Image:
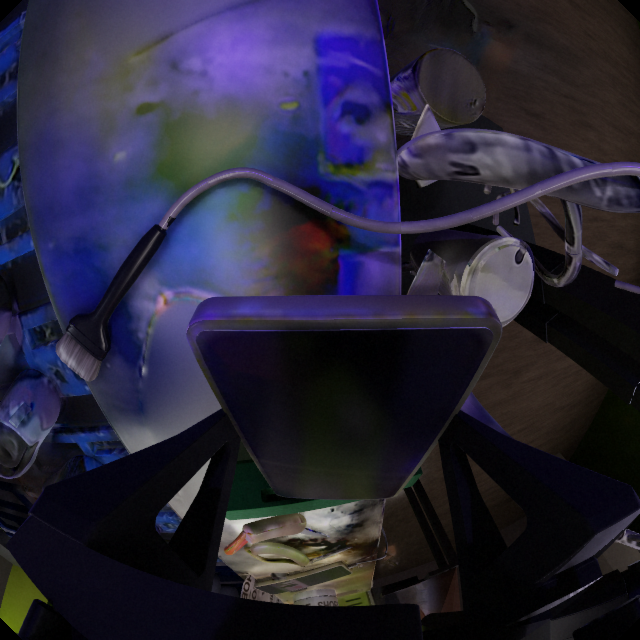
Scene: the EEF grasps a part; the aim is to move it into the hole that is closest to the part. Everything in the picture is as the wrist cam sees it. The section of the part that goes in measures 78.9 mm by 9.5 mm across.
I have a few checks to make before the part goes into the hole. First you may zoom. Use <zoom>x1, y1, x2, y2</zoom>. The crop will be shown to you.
<zoom>140, 250, 480, 590</zoom>
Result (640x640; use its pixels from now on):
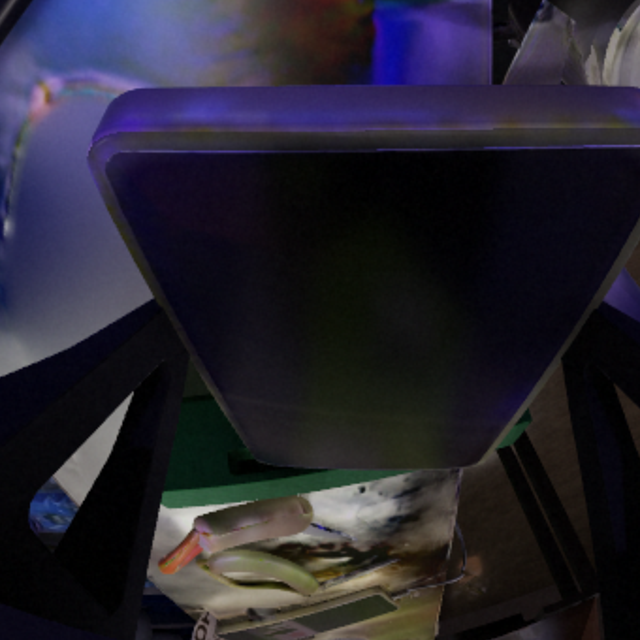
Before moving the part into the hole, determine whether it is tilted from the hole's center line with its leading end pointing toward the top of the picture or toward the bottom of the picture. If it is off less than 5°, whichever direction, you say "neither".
neither
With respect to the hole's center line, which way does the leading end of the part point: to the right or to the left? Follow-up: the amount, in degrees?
1° left
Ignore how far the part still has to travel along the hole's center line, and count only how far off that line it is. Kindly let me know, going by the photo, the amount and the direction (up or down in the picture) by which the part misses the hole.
Down, 5.0 mm
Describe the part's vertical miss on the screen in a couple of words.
Too far down
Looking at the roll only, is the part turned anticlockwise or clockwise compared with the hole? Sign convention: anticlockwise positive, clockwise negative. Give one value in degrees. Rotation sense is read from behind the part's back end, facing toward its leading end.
-14
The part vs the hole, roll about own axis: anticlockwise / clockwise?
Clockwise
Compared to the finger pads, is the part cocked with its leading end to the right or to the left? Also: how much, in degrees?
0°
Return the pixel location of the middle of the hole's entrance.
[337, 446]
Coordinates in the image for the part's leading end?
[369, 458]
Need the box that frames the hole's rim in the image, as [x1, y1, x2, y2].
[226, 410, 449, 476]
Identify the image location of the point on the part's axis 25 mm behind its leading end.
[371, 440]
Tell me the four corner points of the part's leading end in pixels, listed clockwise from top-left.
[272, 442], [467, 445], [468, 469], [269, 466]
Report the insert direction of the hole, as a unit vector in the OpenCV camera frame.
[0.04, 0.73, 0.69]
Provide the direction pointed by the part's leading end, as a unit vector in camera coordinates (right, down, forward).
[0.03, 0.73, 0.68]
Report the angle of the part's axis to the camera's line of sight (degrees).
14
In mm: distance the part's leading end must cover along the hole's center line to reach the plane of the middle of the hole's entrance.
Unclear at this size: roughly 0 to 20 mm. A closer look would settle it.
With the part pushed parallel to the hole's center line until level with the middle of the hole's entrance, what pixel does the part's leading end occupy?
[369, 458]
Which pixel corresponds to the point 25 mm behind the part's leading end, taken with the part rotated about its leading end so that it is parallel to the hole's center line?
[369, 441]
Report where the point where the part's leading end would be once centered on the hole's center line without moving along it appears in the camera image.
[337, 446]
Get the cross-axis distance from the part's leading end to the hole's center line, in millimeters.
12.3
